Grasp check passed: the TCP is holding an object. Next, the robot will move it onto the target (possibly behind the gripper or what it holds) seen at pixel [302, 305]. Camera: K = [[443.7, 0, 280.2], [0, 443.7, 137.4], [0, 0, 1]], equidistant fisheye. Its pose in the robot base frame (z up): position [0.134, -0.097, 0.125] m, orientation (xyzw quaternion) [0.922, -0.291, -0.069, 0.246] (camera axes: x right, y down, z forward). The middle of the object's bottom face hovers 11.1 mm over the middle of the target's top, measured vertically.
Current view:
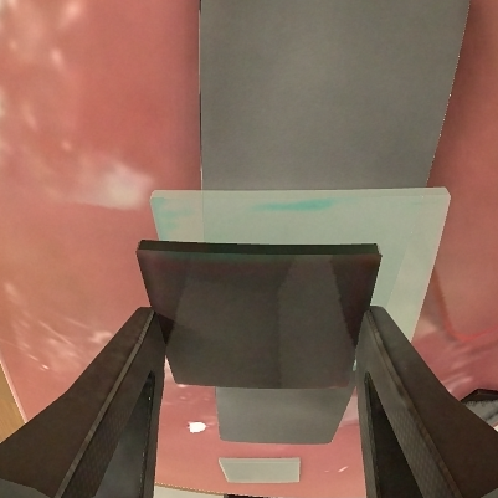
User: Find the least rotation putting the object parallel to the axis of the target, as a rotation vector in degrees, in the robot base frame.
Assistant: [0, 0, 0]
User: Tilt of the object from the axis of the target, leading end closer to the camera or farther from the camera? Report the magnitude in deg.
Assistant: 0°
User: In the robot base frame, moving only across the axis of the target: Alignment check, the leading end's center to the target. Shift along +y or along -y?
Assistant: -y
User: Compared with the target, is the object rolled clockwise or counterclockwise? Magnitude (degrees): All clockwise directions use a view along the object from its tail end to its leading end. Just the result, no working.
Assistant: 2° clockwise
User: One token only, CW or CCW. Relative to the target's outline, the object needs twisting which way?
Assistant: CCW
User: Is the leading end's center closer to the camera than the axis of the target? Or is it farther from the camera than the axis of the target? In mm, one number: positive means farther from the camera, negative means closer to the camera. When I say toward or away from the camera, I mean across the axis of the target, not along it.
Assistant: -6.0
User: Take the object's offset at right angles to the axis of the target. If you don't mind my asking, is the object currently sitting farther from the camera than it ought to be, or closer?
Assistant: closer
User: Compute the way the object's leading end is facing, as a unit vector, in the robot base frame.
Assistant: [-0.01, 0.00, -1.00]
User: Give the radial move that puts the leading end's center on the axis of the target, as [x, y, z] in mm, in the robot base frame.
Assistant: [5.8, -11.1, 0.0]
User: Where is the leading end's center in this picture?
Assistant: (259, 326)
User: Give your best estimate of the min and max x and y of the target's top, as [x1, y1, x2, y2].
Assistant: [147, 188, 455, 373]
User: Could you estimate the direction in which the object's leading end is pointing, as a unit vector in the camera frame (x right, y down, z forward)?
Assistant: [-0.03, -0.49, 0.87]
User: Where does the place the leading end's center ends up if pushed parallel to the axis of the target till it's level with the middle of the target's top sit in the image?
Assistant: (260, 292)
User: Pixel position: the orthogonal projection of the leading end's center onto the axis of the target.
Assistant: (305, 338)
